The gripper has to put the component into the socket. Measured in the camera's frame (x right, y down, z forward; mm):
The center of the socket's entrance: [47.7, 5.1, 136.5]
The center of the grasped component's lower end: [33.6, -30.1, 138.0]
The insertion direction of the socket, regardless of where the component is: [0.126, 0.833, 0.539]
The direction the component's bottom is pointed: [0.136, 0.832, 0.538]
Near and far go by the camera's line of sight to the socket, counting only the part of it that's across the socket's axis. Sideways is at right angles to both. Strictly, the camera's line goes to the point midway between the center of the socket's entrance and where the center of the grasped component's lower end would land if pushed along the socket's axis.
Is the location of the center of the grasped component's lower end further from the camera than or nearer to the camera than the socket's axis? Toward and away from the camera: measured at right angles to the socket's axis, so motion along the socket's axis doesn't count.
Further

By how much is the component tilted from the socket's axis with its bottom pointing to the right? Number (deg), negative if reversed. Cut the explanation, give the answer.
1

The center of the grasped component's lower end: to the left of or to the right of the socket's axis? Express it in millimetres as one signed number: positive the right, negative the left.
-15.2
